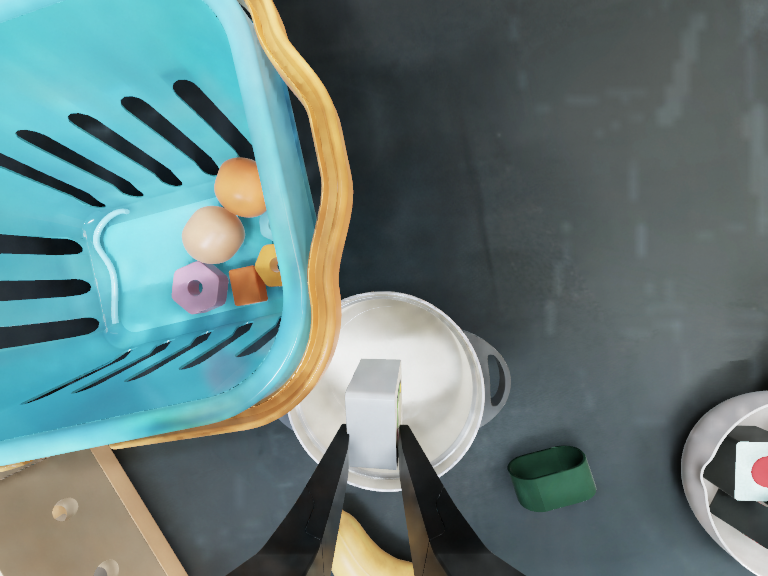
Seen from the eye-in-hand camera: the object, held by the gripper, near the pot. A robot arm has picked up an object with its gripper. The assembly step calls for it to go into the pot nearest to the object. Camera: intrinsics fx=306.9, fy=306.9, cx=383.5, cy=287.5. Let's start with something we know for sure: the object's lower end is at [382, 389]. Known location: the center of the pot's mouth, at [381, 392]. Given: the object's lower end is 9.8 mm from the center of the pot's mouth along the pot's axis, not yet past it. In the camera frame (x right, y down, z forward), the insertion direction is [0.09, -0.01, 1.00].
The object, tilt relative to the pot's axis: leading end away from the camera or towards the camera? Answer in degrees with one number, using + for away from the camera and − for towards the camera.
-11
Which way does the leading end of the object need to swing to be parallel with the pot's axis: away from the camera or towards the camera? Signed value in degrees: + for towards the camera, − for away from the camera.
-11
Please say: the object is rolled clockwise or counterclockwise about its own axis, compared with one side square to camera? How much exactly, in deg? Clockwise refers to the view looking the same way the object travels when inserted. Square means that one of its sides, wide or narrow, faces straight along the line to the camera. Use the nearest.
15 degrees counterclockwise
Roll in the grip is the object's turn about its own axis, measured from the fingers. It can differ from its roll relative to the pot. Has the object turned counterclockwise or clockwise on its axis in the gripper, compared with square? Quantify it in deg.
4 degrees counterclockwise
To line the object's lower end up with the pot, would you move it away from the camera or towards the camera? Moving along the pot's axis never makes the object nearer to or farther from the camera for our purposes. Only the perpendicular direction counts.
away
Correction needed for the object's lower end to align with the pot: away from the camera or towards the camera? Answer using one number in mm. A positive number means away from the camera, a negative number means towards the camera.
5.3
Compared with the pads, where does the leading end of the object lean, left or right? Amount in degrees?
9 degrees right
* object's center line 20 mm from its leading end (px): [376, 411]
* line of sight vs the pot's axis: 20 degrees
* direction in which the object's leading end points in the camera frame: [0.13, -0.21, 0.97]
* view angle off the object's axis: 31 degrees
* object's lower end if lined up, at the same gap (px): [379, 398]
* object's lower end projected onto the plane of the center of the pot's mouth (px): [384, 383]
